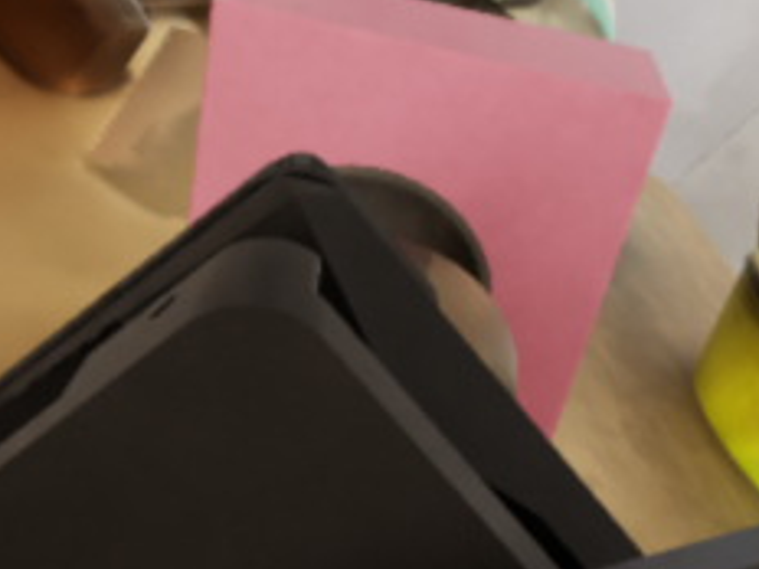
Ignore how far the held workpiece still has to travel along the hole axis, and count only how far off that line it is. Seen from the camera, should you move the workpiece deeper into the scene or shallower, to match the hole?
Deeper
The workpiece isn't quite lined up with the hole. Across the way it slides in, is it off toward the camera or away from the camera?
toward
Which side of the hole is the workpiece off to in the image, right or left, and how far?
Right, 7.2 mm
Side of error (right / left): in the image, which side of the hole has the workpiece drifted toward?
Right
